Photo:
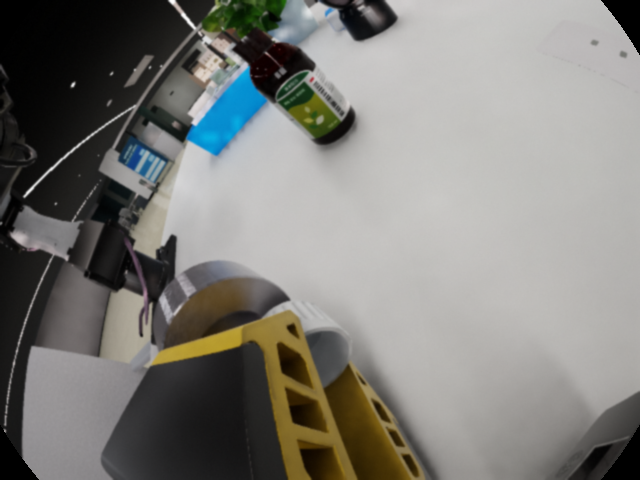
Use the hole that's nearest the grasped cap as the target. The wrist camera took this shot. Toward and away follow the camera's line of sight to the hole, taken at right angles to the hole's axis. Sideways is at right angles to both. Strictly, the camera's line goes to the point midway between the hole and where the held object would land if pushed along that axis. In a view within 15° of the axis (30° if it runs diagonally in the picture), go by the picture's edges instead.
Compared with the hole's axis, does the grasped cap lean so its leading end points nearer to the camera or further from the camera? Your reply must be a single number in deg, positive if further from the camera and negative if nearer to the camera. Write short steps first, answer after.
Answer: Leading end at (290, 331)
10 mm back along its center line: (301, 347)
If it were straight, that would be at (306, 344)
The difference has a component of 1.6 px nearer to the camera
At about 1.8 px/mm, that's 1.6 / 1.8 = 0.9 mm
Its rear end leans asin(0.9 / 10) = 5° that way, so its leading end points further from the camera
Answer: 5
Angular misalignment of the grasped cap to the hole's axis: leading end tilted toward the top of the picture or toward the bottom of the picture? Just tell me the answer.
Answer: Up
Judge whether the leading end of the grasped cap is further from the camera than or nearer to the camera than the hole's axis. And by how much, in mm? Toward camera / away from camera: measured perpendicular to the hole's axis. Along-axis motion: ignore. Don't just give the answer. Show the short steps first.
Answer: Leading end at (290, 331), hole at (237, 348)
Gap along the axis ≈ 4.1 mm
Pushed straight in, it lands at (284, 327)
Its miss has a component of 18.8 px further from the camera
Scale that way ≈ 1.97 px/mm
Offset = 18.8 / 1.97 = 9.5 mm
Answer: 9.5 mm further
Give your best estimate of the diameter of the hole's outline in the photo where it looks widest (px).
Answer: 82
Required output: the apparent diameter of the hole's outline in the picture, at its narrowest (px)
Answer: 65
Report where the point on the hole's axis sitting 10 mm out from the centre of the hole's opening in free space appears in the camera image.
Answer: (250, 363)
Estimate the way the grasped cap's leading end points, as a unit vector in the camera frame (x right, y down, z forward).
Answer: [-0.47, -0.25, 0.85]
